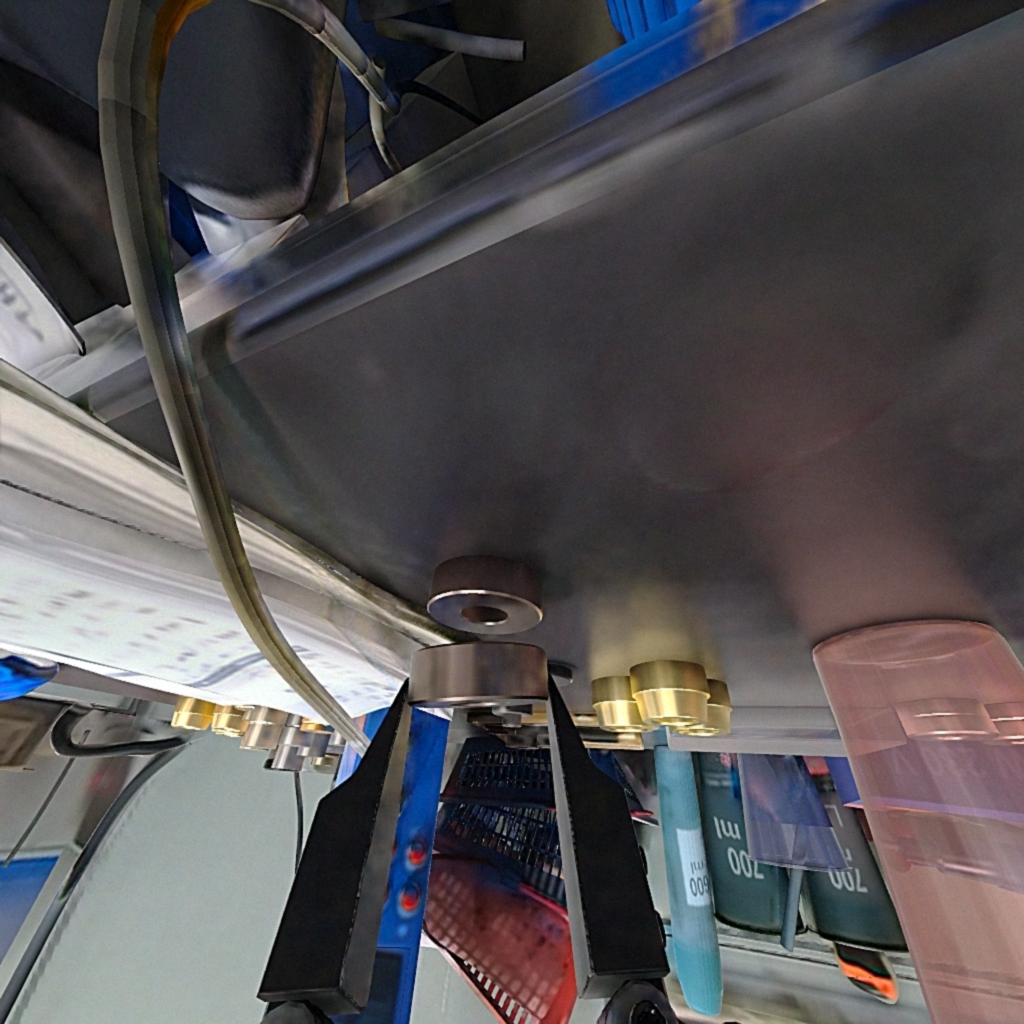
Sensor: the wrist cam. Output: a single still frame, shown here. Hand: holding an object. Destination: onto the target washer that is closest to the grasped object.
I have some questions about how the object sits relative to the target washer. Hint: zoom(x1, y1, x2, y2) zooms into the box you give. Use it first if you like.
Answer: zoom(350, 510, 580, 740)
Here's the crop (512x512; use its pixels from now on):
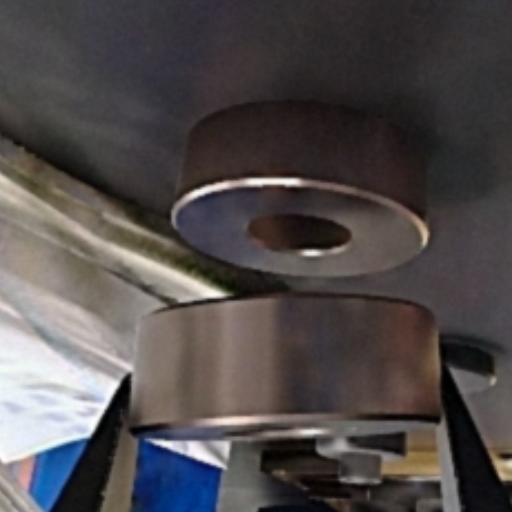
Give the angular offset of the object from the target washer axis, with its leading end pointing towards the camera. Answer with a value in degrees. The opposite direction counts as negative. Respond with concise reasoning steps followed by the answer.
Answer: If it were straight, the object would be seen about 75° from end-on
It's seen about 81° from end-on
Its back end leans 81 - 75 = 6° farther from the camera, so its leading end points closer to the camera
So: 6
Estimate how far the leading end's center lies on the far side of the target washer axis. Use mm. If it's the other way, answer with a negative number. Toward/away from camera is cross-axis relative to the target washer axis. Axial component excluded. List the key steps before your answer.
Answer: Leading end at (288, 320), target washer at (299, 235)
Gap along the axis ≈ 15.8 mm
Pushed straight on, it lands at (299, 208)
Its miss has a component of 27.0 px closer to the camera
Scale that way ≈ 2.46 px/mm
Offset = 27.0 / 2.46 = 11.0 mm
So: -11.0
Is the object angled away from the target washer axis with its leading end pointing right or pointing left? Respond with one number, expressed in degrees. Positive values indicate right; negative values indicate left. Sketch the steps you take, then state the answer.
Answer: Leading end at (288, 320)
10 mm back along its center line: (288, 401)
If it were straight, that would be at (280, 400)
The difference has a component of 8.3 px right
At about 7.79 px/mm, that's 8.3 / 7.79 = 1.1 mm
Its back end leans asin(1.1 / 10) = 6° that way, so its leading end points left
So: -6
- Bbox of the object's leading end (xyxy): [137, 291, 435, 341]
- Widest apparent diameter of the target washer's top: 259 px
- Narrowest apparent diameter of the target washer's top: 92 px
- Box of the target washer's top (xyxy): [169, 183, 427, 278]
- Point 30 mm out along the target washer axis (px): (277, 450)
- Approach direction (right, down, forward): [0.06, -0.82, 0.58]
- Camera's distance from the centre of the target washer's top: 14.2 cm
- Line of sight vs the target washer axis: 70°
